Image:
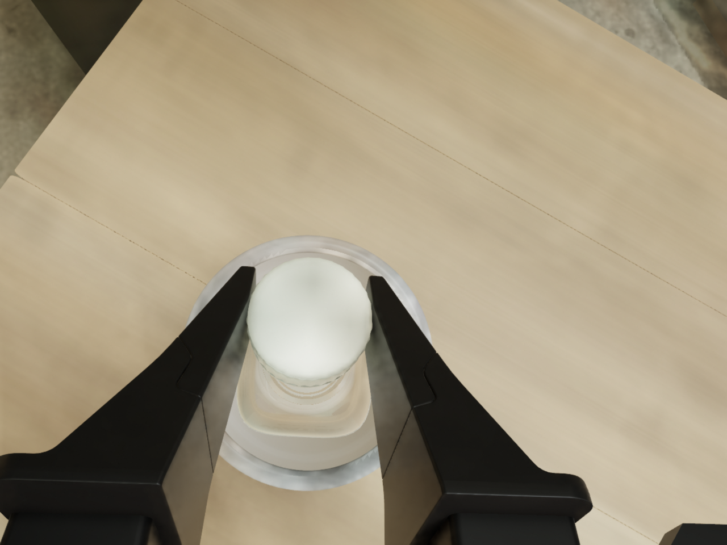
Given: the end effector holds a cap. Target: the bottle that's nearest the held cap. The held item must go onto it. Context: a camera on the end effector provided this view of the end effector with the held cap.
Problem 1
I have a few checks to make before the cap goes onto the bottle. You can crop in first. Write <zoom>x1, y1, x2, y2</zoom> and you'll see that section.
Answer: <zoom>190, 150, 450, 410</zoom>
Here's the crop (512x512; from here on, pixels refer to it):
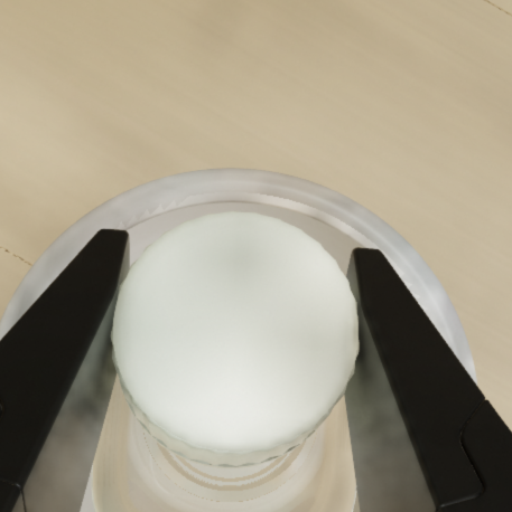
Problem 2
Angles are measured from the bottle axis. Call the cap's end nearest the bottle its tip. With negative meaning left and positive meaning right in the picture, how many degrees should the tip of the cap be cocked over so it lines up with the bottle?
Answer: 2°
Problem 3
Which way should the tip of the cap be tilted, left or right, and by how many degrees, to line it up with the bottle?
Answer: Right, 2 degrees
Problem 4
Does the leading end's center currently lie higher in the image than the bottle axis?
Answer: Yes
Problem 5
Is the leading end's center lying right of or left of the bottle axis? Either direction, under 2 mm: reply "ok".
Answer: ok
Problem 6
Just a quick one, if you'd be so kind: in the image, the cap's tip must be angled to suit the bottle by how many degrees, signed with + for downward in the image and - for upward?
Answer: -7°
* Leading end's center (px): (231,355)
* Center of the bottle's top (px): (231,408)
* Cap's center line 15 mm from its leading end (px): (236,333)
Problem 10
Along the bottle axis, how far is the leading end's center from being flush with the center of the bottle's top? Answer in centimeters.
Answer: Unclear when looking along the axis: roughly 0 to 1.5 cm. A side view would help.
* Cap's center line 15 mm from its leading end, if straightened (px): (232,347)
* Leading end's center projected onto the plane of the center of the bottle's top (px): (231,360)
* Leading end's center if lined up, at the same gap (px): (232,406)
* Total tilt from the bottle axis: 7°
